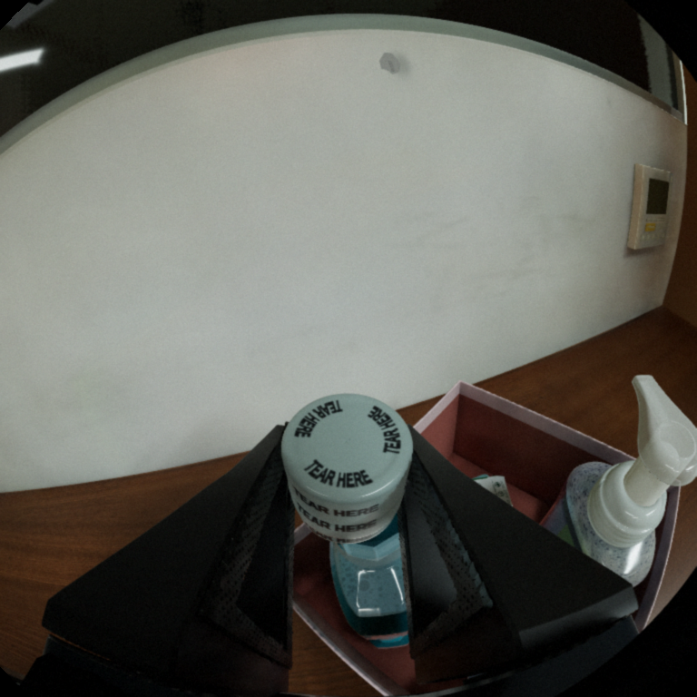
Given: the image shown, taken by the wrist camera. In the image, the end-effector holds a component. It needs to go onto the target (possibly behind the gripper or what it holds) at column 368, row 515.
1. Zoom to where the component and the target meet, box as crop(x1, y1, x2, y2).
crop(280, 370, 480, 570)
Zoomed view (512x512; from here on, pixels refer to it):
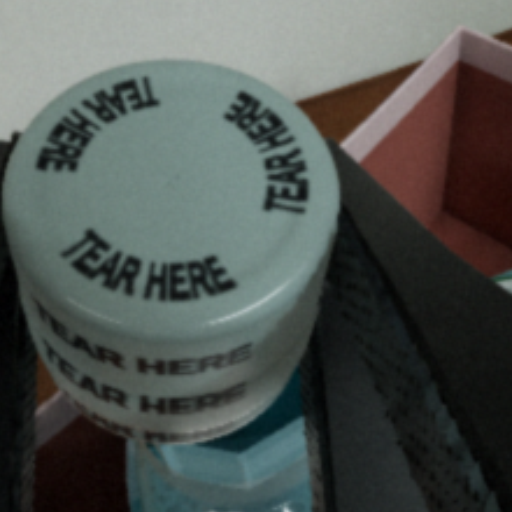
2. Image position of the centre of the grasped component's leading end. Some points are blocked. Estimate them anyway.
(171, 324)
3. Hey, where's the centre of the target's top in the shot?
(225, 372)
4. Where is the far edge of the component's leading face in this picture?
(146, 217)
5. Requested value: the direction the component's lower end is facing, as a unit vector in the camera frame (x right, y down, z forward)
[0.00, 0.77, 0.64]
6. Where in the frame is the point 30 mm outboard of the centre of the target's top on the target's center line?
(197, 244)
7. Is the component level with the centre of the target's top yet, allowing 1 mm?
no
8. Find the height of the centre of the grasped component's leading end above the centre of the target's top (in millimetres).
10.4 mm
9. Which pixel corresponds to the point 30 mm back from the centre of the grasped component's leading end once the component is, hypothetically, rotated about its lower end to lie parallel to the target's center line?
(124, 169)
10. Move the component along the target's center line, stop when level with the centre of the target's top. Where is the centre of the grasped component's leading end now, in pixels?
(183, 362)
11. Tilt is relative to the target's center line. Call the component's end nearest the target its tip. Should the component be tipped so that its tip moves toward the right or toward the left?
Its tip should move toward the right.
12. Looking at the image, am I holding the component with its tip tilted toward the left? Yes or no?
Yes
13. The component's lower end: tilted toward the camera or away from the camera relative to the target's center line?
away
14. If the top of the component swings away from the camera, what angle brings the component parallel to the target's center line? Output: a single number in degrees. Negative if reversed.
7
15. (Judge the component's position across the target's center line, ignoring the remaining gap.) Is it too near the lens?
No
